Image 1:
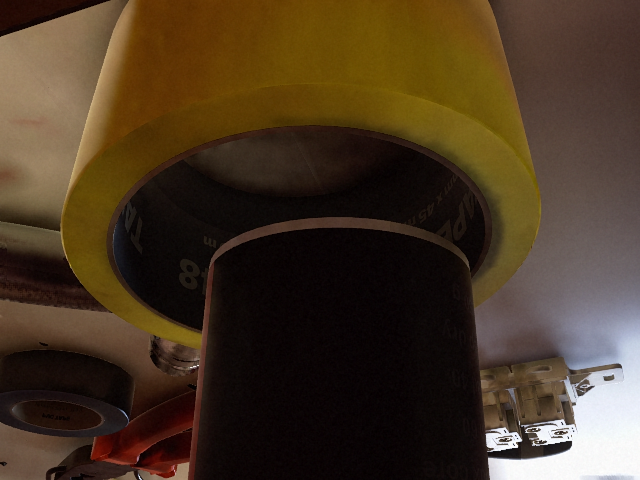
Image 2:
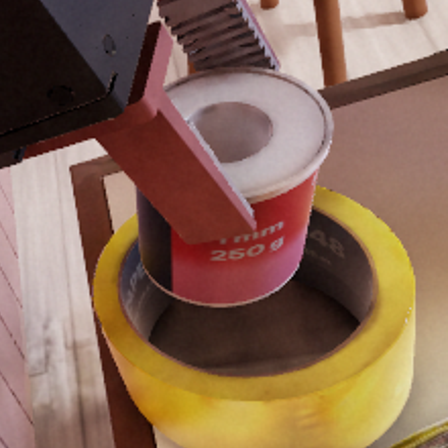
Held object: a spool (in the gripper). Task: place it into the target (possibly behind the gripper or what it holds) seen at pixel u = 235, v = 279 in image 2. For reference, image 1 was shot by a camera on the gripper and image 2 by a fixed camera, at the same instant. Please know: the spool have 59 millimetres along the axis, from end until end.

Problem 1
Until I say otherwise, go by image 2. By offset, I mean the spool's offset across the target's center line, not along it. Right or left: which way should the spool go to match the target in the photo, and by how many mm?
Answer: Right, 3.2 mm
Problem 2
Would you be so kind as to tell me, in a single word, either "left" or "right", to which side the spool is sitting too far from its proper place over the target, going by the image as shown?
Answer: left
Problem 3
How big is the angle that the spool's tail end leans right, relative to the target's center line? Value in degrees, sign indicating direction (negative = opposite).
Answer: 9
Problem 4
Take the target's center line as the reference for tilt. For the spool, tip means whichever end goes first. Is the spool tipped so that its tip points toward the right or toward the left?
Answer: Its tip points toward the left.
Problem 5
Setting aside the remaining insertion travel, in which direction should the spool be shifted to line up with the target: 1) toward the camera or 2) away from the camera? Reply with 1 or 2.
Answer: 1
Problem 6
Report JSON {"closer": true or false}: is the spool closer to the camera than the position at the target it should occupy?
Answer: {"closer": false}
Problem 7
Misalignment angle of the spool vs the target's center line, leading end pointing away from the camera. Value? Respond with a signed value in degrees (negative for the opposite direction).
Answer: 4
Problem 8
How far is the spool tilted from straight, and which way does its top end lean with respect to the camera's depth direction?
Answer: 4 degrees, top end toward the camera
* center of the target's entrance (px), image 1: [295, 261]
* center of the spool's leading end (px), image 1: [338, 276]
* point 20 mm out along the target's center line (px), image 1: [293, 346]
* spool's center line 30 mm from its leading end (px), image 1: [338, 430]
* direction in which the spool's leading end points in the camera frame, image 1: [0.02, -0.90, 0.43]
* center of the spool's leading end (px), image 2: [217, 246]
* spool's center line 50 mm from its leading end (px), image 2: [223, 149]
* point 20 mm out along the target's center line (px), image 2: [228, 244]
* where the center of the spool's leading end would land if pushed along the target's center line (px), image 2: [220, 259]
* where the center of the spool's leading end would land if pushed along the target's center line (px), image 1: [337, 246]
